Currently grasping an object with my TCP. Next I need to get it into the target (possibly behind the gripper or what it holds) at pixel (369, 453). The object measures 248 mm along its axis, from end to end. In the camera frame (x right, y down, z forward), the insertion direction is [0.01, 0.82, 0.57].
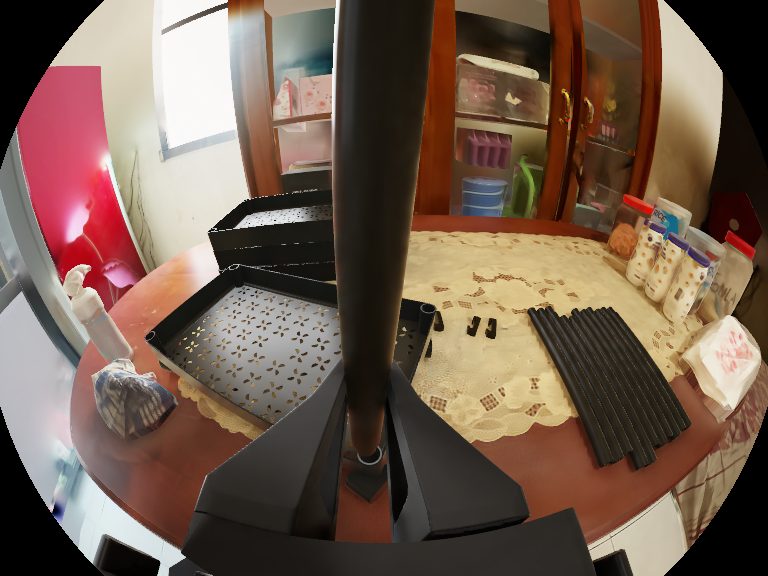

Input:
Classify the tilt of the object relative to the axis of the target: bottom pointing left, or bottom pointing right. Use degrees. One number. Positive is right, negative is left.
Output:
-3.2

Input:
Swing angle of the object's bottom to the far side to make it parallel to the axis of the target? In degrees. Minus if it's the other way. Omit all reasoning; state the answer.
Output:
-6.2

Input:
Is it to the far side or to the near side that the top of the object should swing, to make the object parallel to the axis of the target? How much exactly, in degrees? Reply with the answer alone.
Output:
6.2° to the far side

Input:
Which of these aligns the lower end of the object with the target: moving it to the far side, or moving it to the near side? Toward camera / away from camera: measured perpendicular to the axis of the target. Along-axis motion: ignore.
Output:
far side
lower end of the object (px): (365, 446)
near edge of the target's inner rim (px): (371, 462)
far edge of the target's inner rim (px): (367, 444)
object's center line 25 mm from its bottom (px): (365, 434)
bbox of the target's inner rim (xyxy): [359, 444, 379, 462]
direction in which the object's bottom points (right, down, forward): [-0.06, 0.76, 0.64]
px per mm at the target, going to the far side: 1.3
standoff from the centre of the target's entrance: 17 mm
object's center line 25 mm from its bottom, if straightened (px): (362, 430)
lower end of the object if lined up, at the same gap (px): (368, 444)
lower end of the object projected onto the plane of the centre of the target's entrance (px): (367, 455)
